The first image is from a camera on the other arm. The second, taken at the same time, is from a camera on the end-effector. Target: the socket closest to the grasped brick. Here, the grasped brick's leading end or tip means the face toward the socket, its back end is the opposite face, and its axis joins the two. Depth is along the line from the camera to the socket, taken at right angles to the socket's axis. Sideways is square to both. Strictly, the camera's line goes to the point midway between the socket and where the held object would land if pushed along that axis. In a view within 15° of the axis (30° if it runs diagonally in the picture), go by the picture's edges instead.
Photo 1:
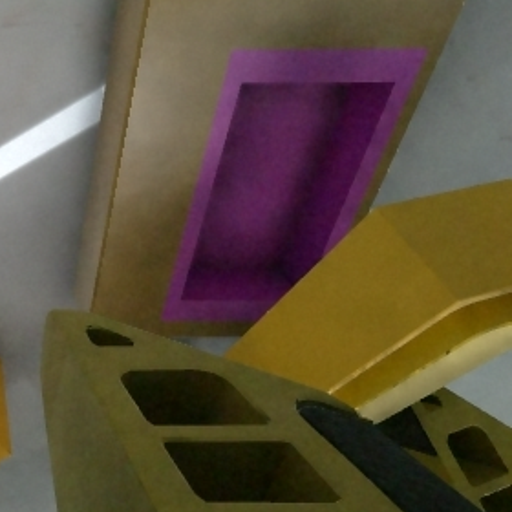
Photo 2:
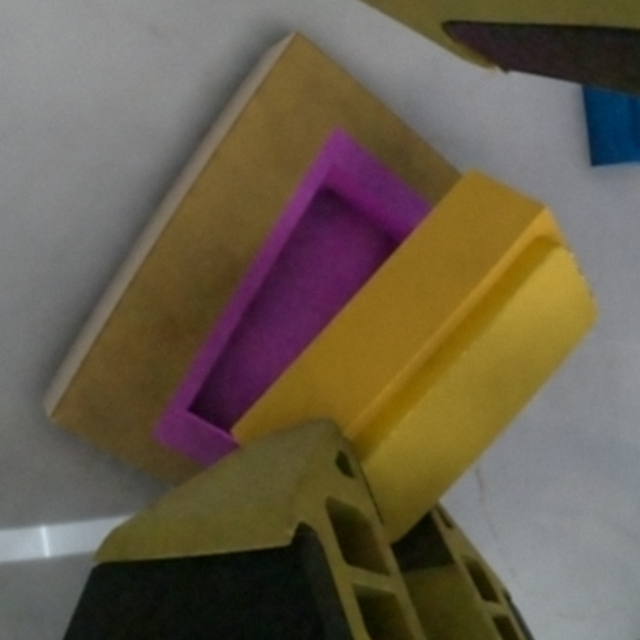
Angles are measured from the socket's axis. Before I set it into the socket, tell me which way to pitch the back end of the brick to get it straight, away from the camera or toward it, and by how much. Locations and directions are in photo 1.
Toward the camera by 25°

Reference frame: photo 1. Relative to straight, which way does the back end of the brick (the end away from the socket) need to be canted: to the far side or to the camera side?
Camera side

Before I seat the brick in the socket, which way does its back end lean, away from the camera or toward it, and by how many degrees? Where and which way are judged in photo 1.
Away from the camera, by 25 degrees.
